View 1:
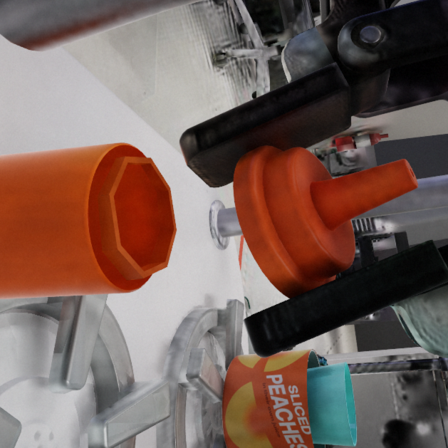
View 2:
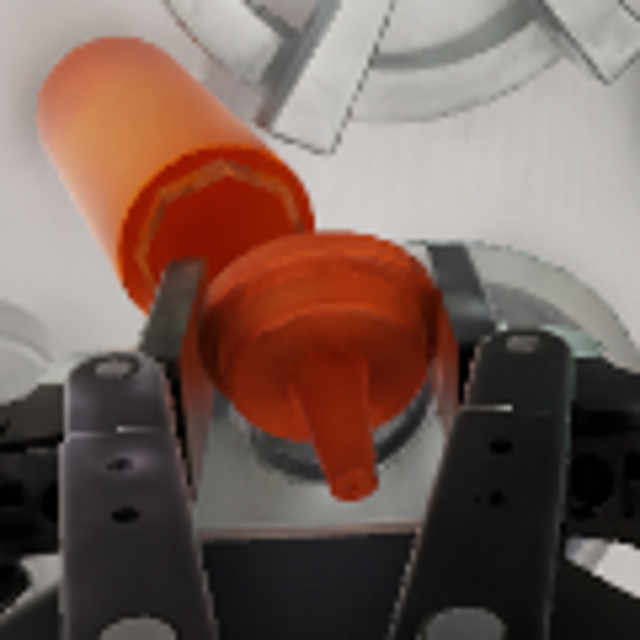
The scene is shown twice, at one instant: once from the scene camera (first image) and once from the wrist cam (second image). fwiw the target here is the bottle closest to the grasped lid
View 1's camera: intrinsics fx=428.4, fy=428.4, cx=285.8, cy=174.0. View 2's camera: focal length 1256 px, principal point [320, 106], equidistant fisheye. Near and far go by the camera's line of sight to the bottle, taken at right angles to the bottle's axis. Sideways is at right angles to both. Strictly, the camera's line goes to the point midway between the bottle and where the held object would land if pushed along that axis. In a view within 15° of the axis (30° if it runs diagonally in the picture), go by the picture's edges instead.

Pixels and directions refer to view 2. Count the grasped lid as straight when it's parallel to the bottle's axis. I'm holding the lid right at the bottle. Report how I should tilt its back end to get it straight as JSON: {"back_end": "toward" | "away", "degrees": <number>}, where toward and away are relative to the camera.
{"back_end": "toward", "degrees": 10}
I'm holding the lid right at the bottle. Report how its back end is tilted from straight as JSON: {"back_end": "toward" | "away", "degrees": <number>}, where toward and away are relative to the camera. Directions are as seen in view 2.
{"back_end": "away", "degrees": 10}
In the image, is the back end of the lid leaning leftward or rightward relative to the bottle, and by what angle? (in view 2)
Leftward, 18°
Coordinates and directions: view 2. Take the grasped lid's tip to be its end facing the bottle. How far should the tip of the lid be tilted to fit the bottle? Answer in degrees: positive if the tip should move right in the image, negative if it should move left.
-18°
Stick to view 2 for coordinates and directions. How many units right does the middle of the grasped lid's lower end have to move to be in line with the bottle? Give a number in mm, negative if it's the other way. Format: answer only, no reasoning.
-6.6
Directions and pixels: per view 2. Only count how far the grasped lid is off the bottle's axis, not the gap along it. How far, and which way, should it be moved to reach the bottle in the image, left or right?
6.6 mm left
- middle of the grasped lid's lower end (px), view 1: [279, 225]
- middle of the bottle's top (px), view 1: [147, 215]
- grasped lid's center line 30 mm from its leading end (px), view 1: [404, 166]
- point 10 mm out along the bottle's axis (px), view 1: [187, 209]
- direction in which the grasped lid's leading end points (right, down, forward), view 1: [-0.82, 0.43, 0.38]
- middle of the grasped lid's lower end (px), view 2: [318, 318]
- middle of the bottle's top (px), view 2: [225, 251]
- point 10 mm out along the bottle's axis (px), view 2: [240, 277]
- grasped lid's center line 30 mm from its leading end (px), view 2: [340, 487]
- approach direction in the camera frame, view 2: [-0.31, -0.32, 0.90]
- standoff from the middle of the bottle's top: 30.9 mm
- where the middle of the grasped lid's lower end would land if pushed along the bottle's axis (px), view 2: [260, 231]
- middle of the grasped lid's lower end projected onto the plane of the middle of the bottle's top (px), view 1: [153, 242]
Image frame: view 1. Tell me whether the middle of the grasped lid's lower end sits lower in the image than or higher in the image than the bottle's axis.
lower
